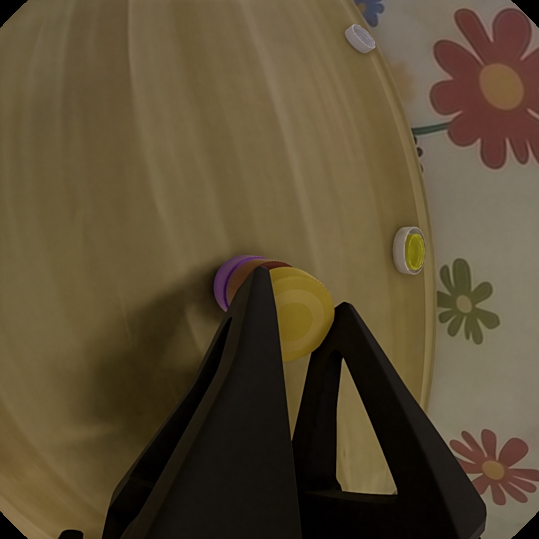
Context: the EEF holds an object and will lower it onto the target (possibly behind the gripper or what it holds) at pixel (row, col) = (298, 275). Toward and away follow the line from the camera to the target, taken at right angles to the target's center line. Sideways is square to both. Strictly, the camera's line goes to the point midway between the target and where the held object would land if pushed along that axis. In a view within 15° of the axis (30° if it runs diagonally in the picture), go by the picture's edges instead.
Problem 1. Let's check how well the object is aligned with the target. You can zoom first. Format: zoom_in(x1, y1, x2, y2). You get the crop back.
zoom_in(170, 210, 340, 380)
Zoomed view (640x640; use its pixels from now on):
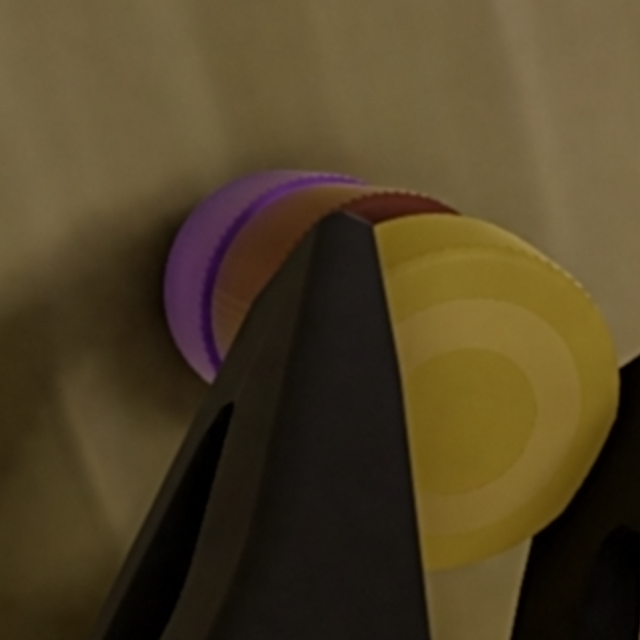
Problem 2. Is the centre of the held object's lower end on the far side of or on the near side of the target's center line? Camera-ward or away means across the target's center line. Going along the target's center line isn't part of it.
Near side
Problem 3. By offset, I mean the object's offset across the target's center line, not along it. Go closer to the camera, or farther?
Farther.
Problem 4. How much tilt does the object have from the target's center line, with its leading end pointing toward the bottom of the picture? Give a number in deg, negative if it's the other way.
-14
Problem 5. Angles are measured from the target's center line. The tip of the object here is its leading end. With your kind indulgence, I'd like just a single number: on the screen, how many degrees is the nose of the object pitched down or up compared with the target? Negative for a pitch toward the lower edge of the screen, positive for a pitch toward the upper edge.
+14°
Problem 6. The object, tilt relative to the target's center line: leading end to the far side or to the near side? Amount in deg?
Far side, 8°
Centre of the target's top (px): (395, 331)
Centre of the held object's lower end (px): (423, 374)
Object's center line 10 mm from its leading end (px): (459, 422)
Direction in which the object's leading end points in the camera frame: [-0.24, -0.24, 0.94]
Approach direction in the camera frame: [-0.46, -0.08, 0.89]
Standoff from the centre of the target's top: 13.8 mm
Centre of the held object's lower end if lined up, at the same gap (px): (467, 358)
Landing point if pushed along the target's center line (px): (355, 344)
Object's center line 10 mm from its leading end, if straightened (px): (486, 400)
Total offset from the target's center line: 4.8 mm
